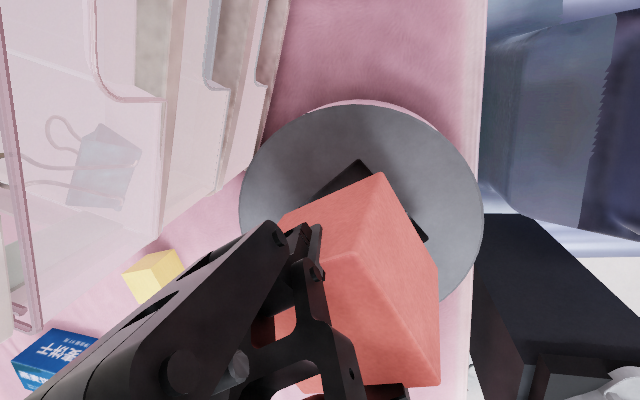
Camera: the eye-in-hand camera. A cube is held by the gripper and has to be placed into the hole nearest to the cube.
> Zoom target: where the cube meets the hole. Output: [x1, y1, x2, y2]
[230, 50, 570, 390]
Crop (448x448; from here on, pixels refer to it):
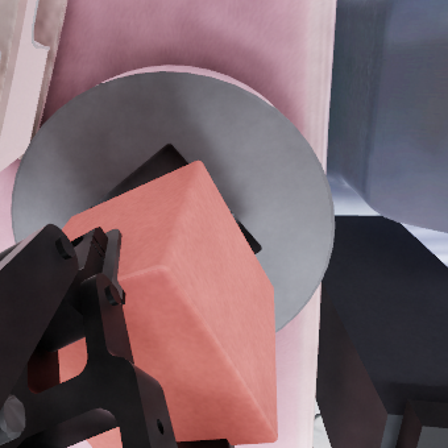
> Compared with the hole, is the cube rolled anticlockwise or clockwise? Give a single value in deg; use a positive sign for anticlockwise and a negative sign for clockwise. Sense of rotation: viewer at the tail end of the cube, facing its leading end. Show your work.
Across its leading end, its midline runs from (128, 190) to (203, 306)
Matched to the hole, that would run from (116, 197) to (215, 302)
So it's rolled about 11° clockwise
Answer: -11
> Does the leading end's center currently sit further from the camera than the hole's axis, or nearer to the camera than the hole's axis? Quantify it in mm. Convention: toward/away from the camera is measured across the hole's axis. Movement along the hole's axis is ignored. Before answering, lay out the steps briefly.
Leading end at (167, 251), hole at (160, 238)
Gap along the axis ≈ 30.1 mm
Pushed straight in, it lands at (171, 223)
Its miss has a component of 16.5 px nearer to the camera
Scale that way ≈ 1.68 px/mm
Offset = 16.5 / 1.68 = 9.8 mm
Answer: 9.8 mm nearer
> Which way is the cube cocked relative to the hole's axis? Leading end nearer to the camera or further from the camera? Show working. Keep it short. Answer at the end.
If it were straight, the cube would be seen about 30° from end-on
It's seen about 37° from end-on
Its tail end leans 37 - 30 = 7° further from the camera, so its leading end points nearer to the camera
Answer: nearer
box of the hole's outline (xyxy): [65, 141, 263, 318]
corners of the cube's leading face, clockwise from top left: (69, 217), (200, 157), (275, 288), (143, 321)
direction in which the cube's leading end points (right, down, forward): [0.30, -0.47, 0.83]
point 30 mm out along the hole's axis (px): (155, 267)
